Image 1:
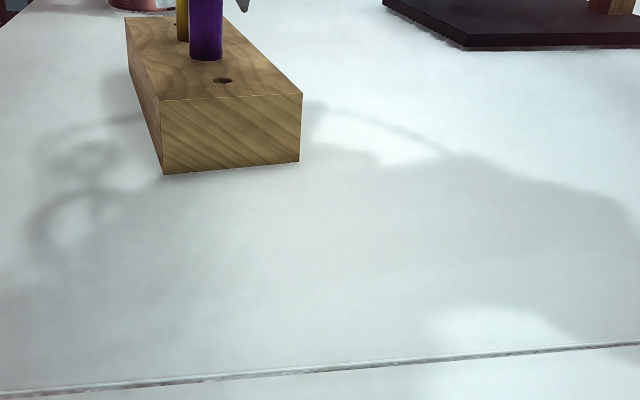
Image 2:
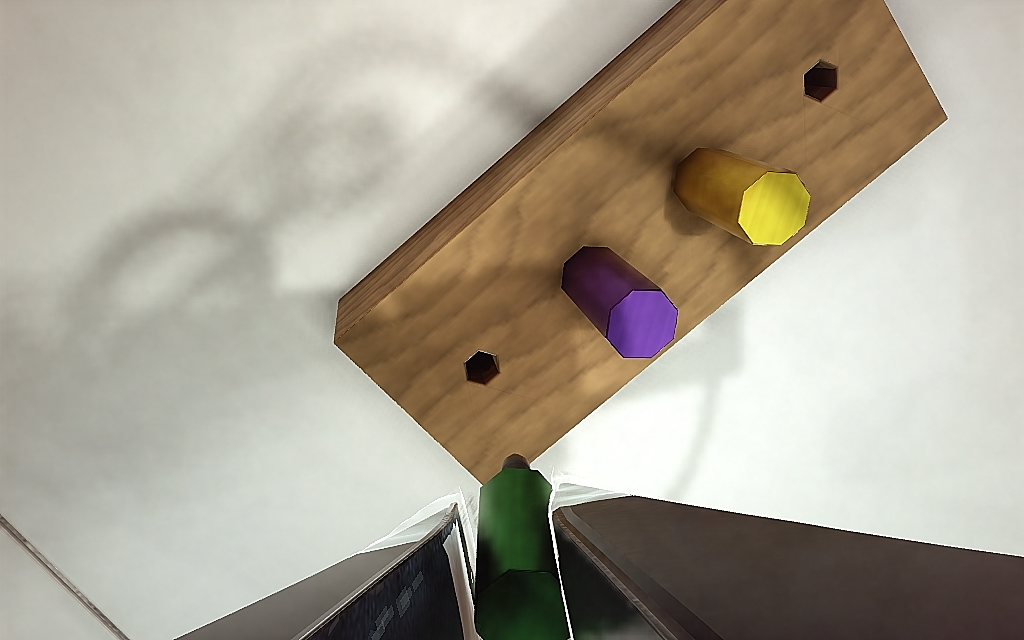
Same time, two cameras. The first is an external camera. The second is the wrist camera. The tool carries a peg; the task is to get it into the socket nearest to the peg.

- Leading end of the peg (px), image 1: (244, 12)
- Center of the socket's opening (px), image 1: (222, 80)
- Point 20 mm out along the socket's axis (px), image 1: (221, 16)
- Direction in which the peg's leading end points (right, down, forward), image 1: [0.08, 0.82, 0.56]
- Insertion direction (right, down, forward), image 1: [-0.07, 0.88, 0.48]
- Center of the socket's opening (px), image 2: (482, 368)
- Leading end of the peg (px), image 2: (514, 457)
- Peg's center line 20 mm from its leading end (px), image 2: (518, 517)
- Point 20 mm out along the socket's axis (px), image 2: (499, 417)
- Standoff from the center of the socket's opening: 21.6 mm
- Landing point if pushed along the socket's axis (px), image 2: (495, 400)
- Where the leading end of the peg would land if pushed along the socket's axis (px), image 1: (244, 81)
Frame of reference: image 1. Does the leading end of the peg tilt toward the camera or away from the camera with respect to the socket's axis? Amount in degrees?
Away, 5°
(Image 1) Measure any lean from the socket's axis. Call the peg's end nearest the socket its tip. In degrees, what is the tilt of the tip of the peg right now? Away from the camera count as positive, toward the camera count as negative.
+5°
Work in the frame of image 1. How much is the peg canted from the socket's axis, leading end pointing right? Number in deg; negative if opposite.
9
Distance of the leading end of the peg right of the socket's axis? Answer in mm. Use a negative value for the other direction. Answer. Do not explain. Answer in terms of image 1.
7.0
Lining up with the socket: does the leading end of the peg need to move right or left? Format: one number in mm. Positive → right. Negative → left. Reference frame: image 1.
-7.0
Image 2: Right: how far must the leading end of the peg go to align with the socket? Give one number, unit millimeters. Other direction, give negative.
-0.3
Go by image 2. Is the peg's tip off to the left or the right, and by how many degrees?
The right, 6°
